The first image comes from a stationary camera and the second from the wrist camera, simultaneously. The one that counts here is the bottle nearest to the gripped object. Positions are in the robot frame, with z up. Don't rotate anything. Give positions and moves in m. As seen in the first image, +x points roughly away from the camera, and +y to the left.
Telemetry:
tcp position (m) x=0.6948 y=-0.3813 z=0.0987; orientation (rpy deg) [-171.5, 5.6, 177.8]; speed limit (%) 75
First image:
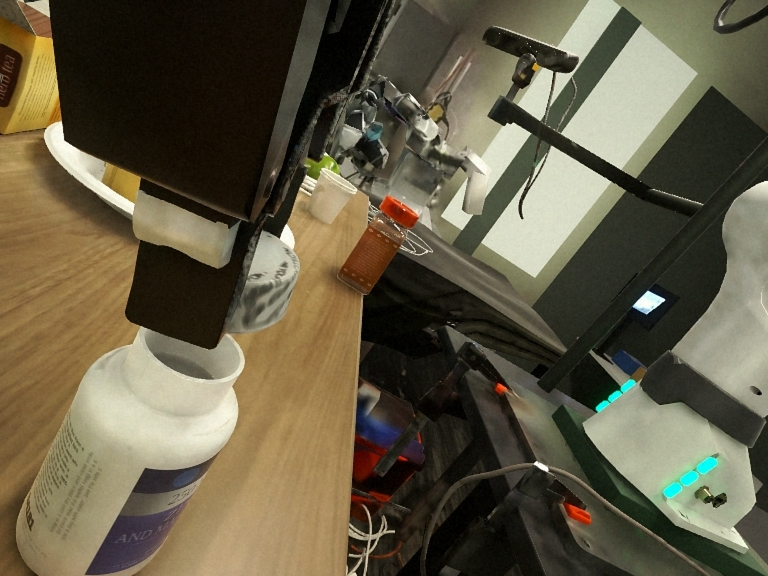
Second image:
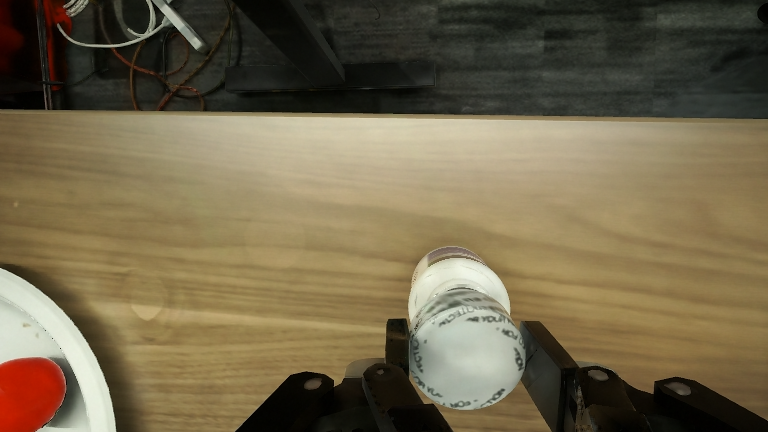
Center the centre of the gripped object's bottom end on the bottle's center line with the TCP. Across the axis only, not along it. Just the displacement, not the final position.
x=-0.0022 y=-0.0009 z=0.0000
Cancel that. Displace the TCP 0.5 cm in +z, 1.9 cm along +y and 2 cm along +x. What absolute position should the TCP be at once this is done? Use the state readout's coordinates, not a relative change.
x=0.7148 y=-0.3623 z=0.1037
